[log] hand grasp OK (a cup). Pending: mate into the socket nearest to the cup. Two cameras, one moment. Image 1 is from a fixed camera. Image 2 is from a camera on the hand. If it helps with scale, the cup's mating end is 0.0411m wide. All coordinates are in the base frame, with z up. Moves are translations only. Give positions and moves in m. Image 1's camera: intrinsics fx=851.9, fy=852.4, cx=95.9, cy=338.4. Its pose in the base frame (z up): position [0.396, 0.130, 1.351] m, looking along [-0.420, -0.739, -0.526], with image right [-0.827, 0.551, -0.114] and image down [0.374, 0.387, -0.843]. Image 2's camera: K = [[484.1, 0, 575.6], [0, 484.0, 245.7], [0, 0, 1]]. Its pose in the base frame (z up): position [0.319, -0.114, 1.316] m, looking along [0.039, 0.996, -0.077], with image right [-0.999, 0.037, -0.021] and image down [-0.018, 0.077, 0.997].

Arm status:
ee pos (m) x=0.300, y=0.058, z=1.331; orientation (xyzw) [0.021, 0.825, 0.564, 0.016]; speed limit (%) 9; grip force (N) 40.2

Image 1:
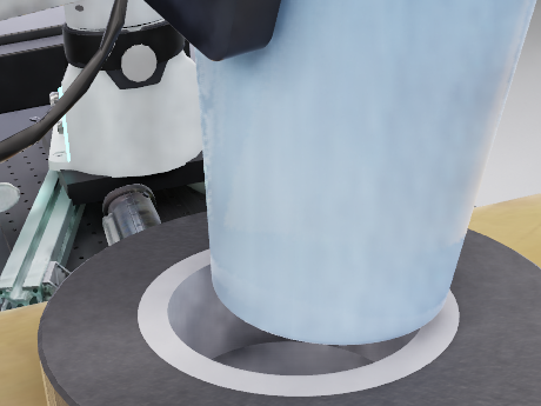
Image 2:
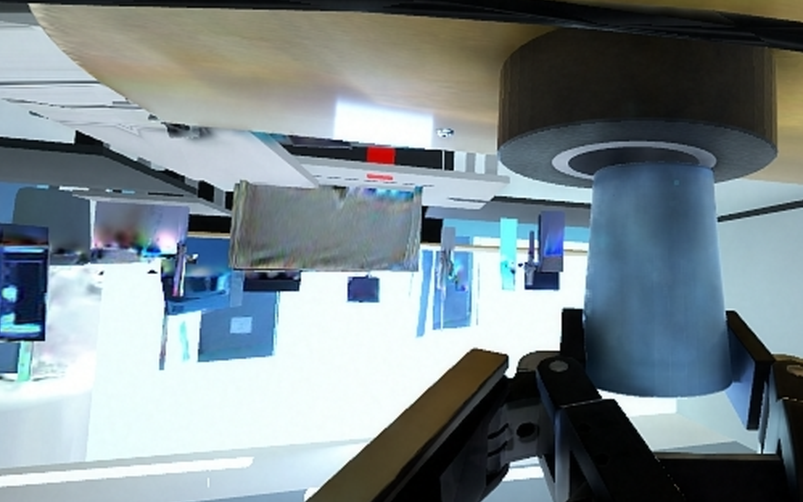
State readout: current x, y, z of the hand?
x=0.300, y=0.058, z=1.331
